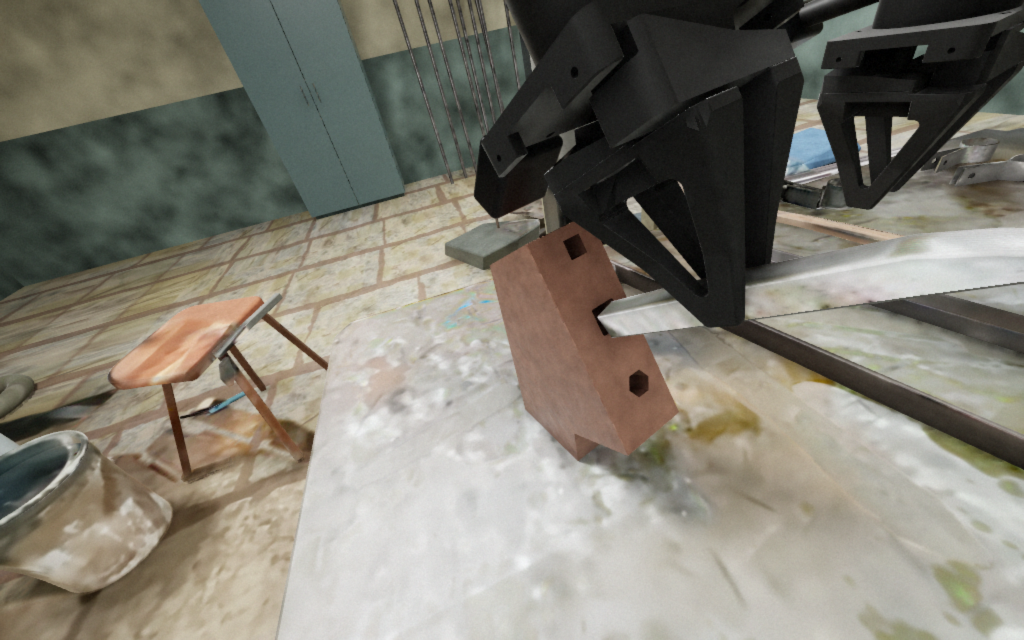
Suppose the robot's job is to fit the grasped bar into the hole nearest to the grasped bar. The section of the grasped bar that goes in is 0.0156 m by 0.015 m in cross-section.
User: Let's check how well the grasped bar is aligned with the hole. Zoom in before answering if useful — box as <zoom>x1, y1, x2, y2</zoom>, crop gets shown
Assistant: <zoom>570, 260, 700, 390</zoom>
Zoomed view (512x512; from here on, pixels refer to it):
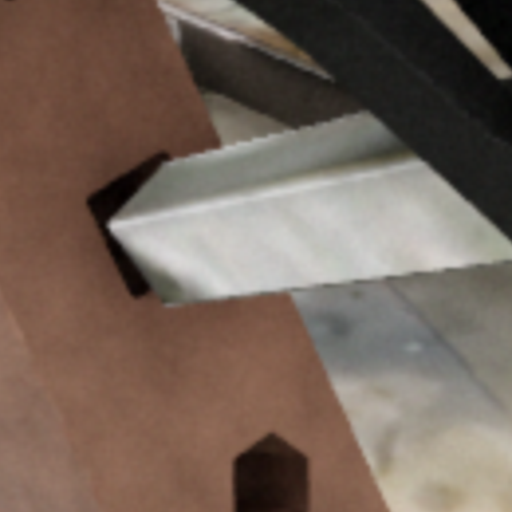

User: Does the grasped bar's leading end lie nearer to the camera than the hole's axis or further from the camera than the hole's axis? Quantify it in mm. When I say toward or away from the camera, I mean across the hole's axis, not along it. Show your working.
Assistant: Leading end at (162, 235), hole at (149, 224)
Gap along the axis ≈ 3.5 mm
Pushed straight in, it lands at (147, 236)
Its miss has a component of 3.7 px nearer to the camera
Scale that way ≈ 5.77 px/mm
Offset = 3.7 / 5.77 = 0.6 mm
Answer: 0.6 mm nearer

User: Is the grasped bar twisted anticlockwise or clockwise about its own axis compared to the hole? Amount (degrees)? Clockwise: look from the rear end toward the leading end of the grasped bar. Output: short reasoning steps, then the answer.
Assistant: Across its leading end, its midline runs from (132, 192) to (192, 277)
Matched to the hole, that would run from (138, 187) to (185, 282)
So it's rolled about 11° anticlockwise
Answer: 11 degrees anticlockwise

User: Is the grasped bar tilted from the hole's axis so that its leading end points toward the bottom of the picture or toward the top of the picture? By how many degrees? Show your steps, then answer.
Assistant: Leading end at (162, 235)
30 mm back along its center line: (325, 206)
If it were straight, that would be at (315, 221)
The difference has a component of 14.7 px toward the top of the picture
At about 8.17 px/mm, that's 14.7 / 8.17 = 1.8 mm
Its rear end leans asin(1.8 / 30) = 3° that way, so its leading end points toward the bottom of the picture
Answer: 3 degrees down

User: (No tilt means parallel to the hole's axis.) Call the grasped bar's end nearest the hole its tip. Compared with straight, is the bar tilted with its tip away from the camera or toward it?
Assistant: It's tilted with its tip toward the camera.

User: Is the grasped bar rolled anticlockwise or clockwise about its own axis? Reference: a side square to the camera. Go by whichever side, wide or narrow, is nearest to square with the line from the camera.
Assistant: Anticlockwise
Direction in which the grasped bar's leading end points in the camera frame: [-0.43, 0.12, 0.90]
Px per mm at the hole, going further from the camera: 5.8
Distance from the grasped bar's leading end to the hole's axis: 1.8 mm
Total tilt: 5 degrees
